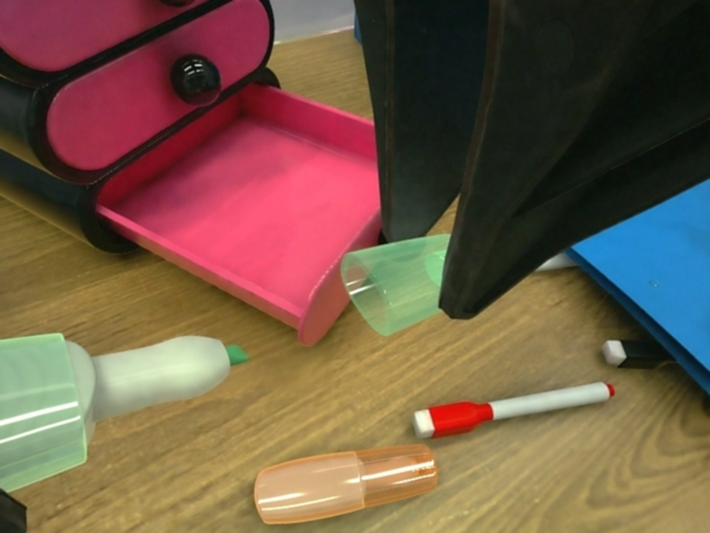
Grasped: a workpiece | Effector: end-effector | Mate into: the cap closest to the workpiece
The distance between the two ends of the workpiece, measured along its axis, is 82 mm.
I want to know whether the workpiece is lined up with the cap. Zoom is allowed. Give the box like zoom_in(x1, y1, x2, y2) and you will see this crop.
zoom_in(30, 103, 460, 533)
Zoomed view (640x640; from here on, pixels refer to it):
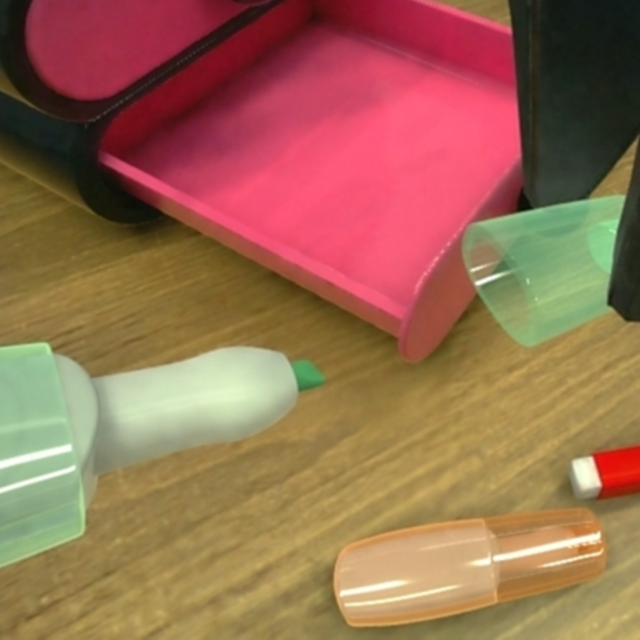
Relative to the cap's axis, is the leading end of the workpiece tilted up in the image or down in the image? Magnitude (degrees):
Down, 5 degrees
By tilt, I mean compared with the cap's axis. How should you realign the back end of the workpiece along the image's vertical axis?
Tilt it down
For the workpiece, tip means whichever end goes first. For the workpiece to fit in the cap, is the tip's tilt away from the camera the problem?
Yes
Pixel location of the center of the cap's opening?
(498, 284)
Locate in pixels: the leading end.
(321, 371)
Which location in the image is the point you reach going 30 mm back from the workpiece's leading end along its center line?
(96, 425)
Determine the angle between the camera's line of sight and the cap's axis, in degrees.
60 degrees
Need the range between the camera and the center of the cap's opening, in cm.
12.0 cm
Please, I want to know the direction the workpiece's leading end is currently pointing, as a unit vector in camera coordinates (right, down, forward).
[0.78, -0.11, 0.61]
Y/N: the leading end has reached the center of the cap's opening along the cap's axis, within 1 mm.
No
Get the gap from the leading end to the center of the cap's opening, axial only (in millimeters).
33.5 mm
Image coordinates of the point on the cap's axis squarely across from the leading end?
(314, 343)
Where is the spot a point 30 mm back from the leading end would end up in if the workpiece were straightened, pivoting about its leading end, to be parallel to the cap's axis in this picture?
(99, 448)
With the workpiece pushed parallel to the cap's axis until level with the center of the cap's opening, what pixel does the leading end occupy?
(503, 308)
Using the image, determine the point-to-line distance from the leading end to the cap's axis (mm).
4.4 mm
